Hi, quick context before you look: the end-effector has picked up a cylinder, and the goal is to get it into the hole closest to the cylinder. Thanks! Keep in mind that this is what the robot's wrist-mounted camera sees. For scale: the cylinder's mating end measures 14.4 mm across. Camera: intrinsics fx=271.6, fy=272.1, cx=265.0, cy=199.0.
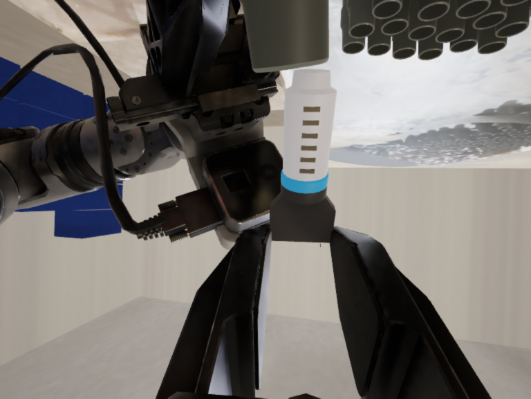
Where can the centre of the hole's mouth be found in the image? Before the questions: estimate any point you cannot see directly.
[290, 66]
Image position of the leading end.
[312, 70]
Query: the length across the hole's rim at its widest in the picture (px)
68 px
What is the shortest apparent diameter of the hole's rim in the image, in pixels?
4 px
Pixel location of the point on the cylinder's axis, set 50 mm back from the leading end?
[301, 221]
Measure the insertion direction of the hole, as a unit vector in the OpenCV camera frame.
[-0.14, -0.87, -0.48]
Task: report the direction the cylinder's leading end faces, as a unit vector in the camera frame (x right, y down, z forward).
[-0.01, -0.86, -0.51]
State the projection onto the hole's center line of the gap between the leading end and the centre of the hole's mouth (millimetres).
1.8 mm
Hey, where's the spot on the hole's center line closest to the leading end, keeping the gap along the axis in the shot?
[290, 73]
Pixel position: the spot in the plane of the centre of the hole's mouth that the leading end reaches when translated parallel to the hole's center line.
[311, 63]
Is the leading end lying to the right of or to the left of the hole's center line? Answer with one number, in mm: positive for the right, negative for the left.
5.9
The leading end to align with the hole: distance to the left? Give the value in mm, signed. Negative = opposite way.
5.9
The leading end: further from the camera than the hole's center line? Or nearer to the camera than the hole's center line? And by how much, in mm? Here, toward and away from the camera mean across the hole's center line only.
Hard to tell from this view: somewhere between 5.0 mm nearer and 11.0 mm further. I'd look again from closer, or from another side.
